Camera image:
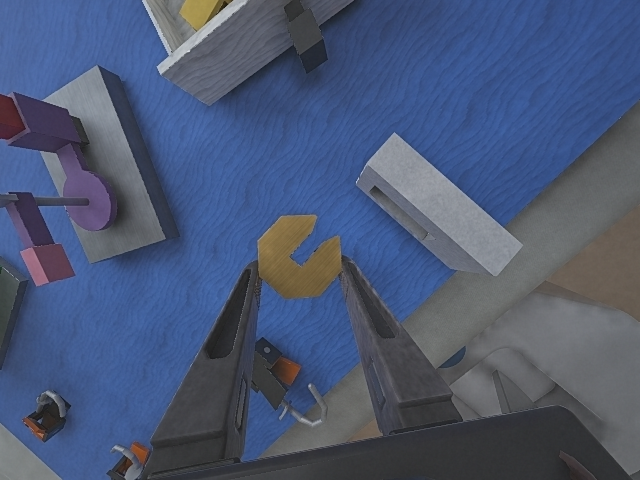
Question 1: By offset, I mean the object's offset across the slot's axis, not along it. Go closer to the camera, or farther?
Farther.
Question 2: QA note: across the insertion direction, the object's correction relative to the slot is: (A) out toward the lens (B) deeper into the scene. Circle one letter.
B
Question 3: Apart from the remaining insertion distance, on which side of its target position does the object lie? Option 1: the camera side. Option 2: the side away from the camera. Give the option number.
1
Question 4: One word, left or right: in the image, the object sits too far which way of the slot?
left
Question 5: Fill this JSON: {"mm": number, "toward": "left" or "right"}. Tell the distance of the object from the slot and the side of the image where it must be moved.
{"mm": 27.0, "toward": "right"}
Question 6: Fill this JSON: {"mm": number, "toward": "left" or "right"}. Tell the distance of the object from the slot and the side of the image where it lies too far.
{"mm": 27.0, "toward": "left"}
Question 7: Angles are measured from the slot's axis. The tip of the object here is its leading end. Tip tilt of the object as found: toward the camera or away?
As found, the tip is tilted 6° away from the camera.
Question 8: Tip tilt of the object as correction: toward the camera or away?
As correction, the tip should be tilted 6° toward the camera.
